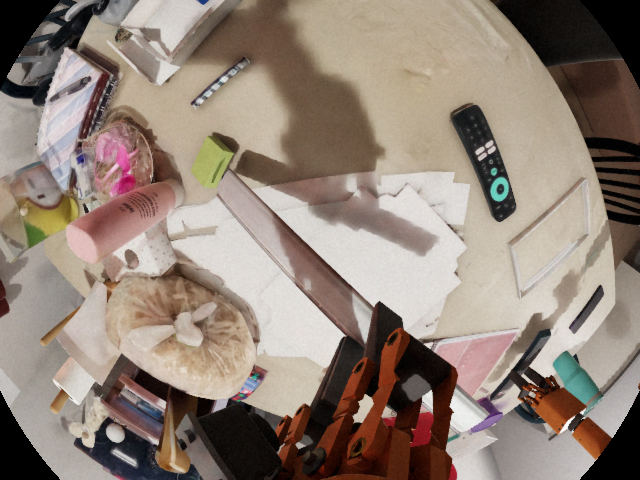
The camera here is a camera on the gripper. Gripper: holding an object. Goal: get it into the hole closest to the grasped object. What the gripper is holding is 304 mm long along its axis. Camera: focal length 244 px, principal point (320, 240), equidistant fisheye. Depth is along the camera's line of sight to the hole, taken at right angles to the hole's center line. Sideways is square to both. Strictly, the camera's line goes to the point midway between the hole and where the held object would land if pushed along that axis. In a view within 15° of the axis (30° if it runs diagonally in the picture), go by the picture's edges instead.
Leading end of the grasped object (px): (222, 182)
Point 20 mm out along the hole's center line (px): (226, 179)
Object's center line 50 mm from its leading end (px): (249, 211)
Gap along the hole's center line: 29.1 mm

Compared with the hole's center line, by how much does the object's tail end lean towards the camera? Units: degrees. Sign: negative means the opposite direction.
2

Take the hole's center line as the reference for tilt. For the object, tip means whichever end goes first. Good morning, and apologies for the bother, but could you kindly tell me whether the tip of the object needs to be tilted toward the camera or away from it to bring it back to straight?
Toward
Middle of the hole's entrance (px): (217, 169)
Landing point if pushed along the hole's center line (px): (209, 168)

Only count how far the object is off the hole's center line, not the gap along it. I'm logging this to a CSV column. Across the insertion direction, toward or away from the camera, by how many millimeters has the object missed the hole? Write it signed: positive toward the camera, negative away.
11.2

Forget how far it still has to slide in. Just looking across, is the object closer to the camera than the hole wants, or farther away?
closer
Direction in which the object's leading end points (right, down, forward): [-0.69, -0.64, 0.33]
